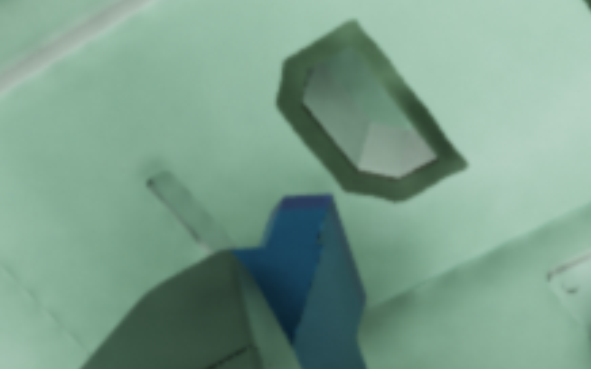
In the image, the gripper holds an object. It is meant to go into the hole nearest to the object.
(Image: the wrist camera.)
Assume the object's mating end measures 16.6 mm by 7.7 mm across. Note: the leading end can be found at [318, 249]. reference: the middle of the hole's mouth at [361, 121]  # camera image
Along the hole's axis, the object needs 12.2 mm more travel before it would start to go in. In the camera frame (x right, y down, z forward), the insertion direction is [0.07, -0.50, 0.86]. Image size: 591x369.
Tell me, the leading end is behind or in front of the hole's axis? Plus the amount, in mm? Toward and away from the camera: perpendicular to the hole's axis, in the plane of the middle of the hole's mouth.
behind, 10.4 mm

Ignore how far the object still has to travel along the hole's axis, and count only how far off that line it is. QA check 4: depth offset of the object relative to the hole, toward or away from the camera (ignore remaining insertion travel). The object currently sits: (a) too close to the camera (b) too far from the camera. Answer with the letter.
b

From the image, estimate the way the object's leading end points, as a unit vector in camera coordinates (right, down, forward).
[0.12, -0.60, 0.79]

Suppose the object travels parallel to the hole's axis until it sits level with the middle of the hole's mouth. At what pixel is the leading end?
[336, 187]

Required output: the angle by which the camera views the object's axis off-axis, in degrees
47 deg

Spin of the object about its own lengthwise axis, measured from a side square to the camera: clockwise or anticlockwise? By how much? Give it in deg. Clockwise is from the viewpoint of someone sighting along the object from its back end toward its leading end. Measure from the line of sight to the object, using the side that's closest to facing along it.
anticlockwise, 27 deg

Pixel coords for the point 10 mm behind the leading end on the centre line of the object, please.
[297, 313]

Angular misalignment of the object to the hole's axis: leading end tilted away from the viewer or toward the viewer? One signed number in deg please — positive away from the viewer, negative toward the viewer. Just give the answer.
-7

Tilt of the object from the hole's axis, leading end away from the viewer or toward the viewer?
toward

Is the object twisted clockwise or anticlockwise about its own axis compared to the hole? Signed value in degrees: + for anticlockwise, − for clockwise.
-21

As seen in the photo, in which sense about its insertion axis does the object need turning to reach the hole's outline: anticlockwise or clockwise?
anticlockwise

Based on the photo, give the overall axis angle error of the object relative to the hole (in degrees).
7 deg
